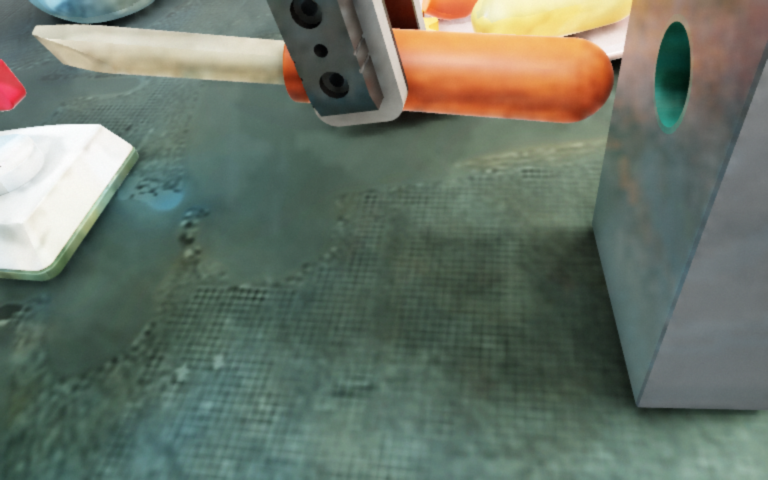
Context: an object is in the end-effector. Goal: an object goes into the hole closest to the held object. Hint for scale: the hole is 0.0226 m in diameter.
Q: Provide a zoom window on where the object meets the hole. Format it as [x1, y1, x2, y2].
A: [370, 0, 760, 390]
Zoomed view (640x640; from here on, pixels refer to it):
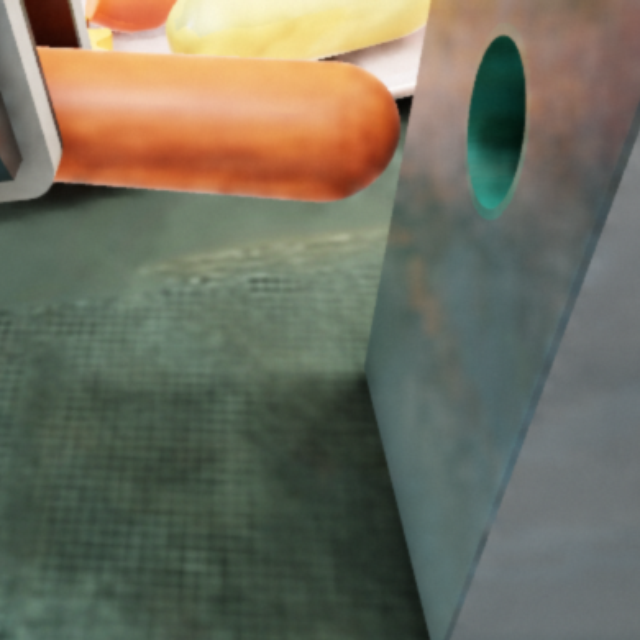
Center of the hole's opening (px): (494, 124)
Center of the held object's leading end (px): (399, 138)
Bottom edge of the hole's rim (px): (488, 209)
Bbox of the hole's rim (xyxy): [467, 35, 526, 208]
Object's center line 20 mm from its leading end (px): (252, 128)
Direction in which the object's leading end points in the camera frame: [0.97, 0.13, -0.20]
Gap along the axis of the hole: 11.9 mm
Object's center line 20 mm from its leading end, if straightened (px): (251, 147)
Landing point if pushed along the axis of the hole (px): (490, 132)
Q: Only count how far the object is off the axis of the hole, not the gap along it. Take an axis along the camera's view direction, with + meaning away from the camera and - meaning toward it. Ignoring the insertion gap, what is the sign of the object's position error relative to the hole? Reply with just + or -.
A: +
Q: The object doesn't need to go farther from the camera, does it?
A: No, it doesn't.
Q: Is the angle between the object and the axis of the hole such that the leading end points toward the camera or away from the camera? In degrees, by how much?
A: Toward, 5.1°
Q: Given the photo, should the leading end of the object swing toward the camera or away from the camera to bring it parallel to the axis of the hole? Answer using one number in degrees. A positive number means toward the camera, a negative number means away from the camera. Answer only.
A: -5.1
